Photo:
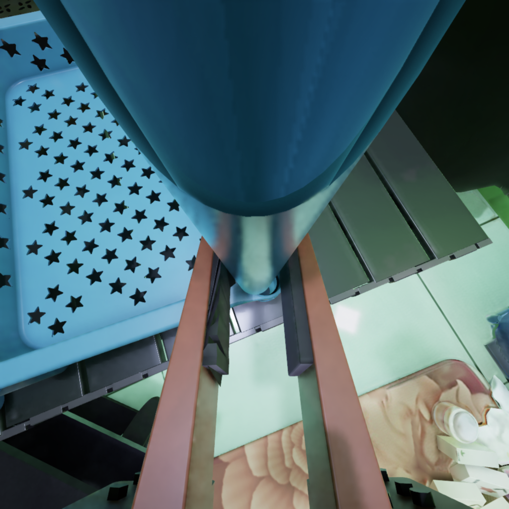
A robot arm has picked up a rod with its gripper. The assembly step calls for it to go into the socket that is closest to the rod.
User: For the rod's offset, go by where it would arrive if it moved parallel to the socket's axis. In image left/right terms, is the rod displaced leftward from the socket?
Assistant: Yes
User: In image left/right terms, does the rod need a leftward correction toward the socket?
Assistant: No
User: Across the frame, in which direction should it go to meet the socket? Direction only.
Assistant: right
